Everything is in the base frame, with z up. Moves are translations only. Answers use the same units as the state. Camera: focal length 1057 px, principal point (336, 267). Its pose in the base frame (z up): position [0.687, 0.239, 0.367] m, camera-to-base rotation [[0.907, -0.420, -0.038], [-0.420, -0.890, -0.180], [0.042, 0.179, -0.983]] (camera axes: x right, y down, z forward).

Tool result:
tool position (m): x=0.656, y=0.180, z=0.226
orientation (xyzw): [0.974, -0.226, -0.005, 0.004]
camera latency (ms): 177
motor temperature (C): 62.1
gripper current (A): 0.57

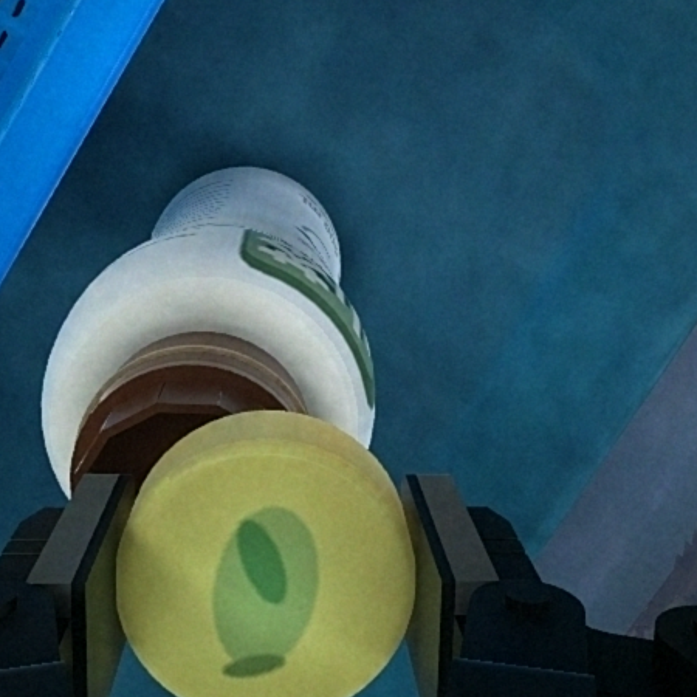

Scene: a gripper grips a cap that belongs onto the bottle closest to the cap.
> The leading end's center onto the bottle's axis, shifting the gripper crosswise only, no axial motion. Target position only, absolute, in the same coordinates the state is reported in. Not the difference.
x=0.646, y=0.188, z=0.226
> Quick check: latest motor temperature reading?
62.1 C
